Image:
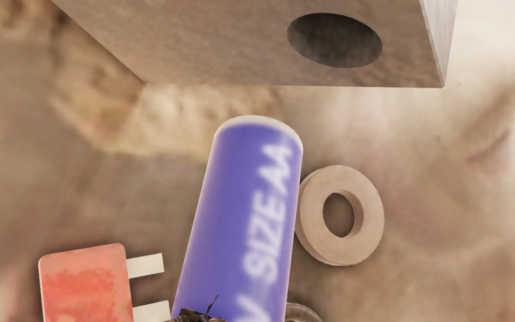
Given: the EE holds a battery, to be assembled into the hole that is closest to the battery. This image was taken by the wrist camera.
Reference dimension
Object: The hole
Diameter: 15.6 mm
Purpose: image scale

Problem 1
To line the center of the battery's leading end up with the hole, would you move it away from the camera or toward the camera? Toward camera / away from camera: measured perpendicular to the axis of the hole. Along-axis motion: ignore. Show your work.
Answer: Leading end at (259, 135), hole at (333, 42)
Gap along the axis ≈ 15.5 mm
Pushed straight in, it lands at (281, 57)
Its miss has a component of 27.3 px away from the camera
Scale that way ≈ 3.05 px/mm
Offset = 27.3 / 3.05 = 9.0 mm
=> Toward
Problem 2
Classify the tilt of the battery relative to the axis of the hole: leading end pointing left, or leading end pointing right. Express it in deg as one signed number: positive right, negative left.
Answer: -5
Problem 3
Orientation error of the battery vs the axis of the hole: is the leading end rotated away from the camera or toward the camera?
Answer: Away
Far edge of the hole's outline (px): (325, 65)
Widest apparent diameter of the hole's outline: 97 px
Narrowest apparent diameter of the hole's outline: 53 px
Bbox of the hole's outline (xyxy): [286, 12, 382, 68]
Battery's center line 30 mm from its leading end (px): (229, 309)
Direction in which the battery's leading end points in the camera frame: [0.15, -0.78, 0.61]
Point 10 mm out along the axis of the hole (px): (320, 96)
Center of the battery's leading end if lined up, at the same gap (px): (312, 128)
